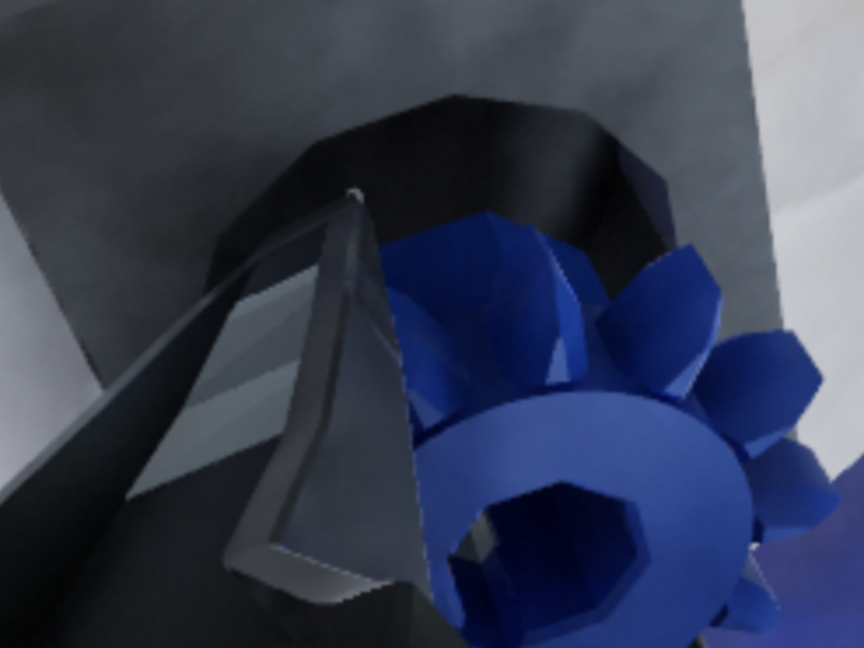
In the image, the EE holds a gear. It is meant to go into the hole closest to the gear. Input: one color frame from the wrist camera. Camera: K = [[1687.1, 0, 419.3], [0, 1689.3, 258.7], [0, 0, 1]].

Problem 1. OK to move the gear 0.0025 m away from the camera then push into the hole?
Not yet. That move goes the wrong way. Swing the gear's tail end 5.3 deg away from the camera, pivoting on its leading end. Shift the gear 0.0025 m toward the camera. Then slide it straight in.

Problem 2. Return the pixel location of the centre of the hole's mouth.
(443,310)

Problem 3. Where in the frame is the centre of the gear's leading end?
(461,340)

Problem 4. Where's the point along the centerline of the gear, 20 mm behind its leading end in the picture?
(514,482)

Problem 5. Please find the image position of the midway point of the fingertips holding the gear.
(470,426)

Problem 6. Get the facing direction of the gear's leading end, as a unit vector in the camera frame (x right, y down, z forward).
[-0.20, -0.54, 0.82]

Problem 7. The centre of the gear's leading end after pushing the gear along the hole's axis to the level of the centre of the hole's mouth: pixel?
(455,326)

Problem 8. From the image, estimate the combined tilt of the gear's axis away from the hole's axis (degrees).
5.3 deg
